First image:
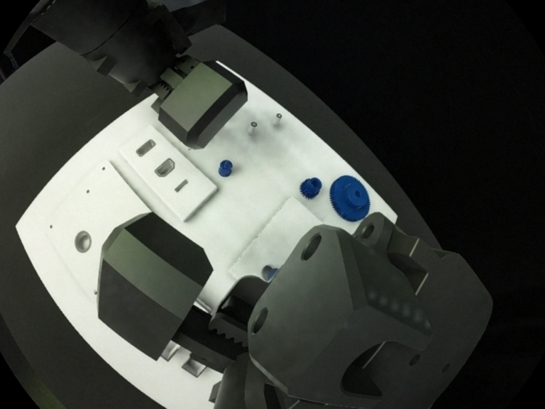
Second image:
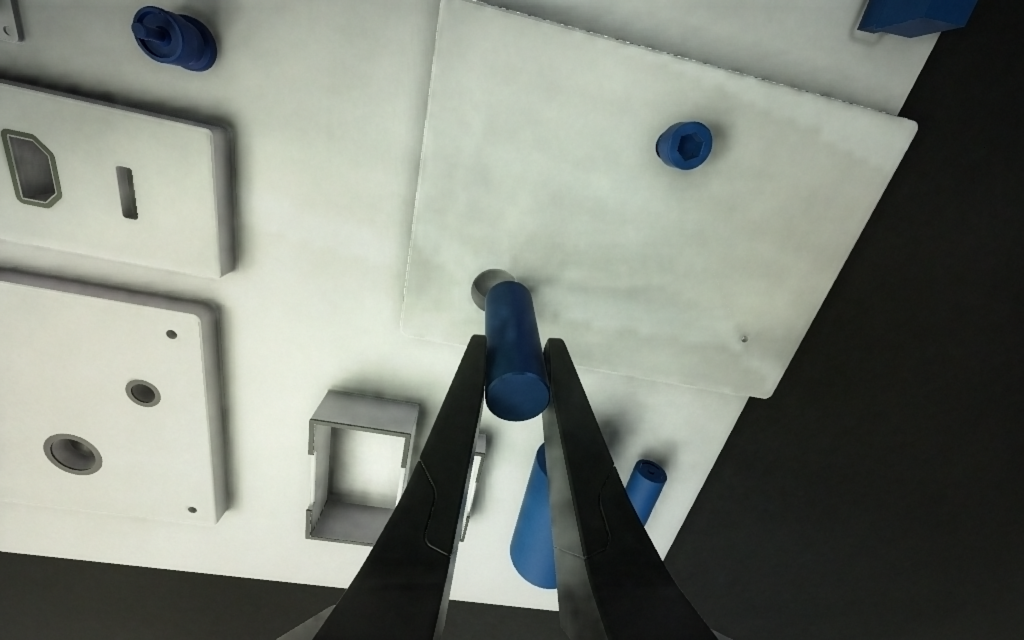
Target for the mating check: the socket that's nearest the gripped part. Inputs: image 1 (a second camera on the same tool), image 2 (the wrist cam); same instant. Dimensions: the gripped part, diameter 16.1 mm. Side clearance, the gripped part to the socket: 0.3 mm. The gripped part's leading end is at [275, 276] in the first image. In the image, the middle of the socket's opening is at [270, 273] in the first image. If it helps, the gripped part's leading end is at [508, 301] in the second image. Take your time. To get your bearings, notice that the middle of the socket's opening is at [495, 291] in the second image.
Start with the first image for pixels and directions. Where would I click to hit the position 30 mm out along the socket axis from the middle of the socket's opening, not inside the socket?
[280, 272]
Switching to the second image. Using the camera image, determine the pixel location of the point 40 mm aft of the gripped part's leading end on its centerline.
[515, 375]
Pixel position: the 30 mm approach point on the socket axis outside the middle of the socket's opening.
[494, 328]
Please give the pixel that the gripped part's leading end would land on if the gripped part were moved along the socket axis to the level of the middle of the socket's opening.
[508, 295]
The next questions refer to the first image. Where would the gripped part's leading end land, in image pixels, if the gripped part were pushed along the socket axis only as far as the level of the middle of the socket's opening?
[273, 276]
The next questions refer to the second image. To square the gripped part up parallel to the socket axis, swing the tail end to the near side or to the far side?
near side
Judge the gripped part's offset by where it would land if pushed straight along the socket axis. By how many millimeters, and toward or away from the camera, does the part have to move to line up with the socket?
1.4 mm toward the camera.
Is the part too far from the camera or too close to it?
Too far from the camera, by 1.4 mm.
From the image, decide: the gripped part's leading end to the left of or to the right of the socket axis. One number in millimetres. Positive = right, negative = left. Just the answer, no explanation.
+4.5
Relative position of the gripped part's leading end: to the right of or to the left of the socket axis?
right
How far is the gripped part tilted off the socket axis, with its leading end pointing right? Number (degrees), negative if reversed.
-1
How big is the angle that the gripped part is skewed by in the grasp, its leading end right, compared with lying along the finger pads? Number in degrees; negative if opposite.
-2
